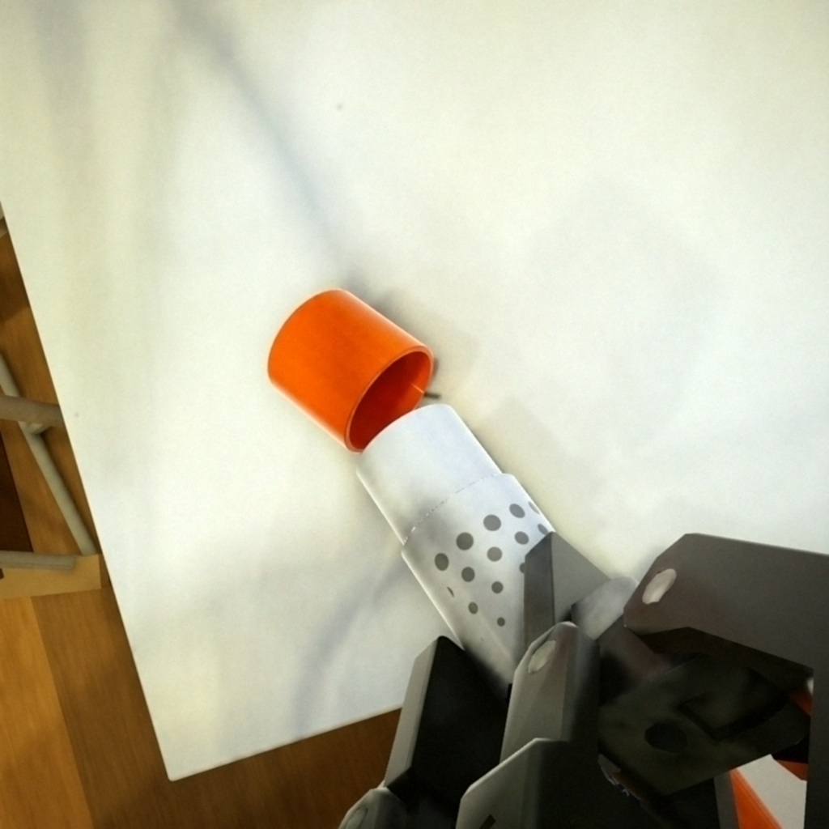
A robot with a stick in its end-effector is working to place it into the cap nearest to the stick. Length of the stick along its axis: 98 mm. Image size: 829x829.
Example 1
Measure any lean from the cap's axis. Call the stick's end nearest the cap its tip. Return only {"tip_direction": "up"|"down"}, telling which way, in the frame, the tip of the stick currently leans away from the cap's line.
{"tip_direction": "up"}
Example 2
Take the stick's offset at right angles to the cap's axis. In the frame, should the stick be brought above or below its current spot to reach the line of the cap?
Above
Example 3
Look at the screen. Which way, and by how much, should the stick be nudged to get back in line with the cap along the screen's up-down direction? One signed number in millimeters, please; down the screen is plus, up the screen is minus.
-4.9 mm
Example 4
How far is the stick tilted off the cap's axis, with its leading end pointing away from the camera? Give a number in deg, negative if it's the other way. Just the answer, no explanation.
+3
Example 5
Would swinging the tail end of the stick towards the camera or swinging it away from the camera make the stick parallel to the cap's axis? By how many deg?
3° away
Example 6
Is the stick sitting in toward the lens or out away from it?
in
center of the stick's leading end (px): x=406, y=443
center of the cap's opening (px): x=390, y=401
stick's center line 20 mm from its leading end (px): x=461, y=520
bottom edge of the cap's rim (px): x=354, y=448
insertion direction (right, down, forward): [-0.74, -0.56, 0.38]
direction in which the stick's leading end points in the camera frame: [-0.54, -0.73, 0.42]
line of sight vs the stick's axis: 66°
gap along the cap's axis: 9.5 mm
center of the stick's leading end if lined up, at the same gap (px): x=424, y=427
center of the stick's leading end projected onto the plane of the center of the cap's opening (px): x=372, y=417
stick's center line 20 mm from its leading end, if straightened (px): x=481, y=502
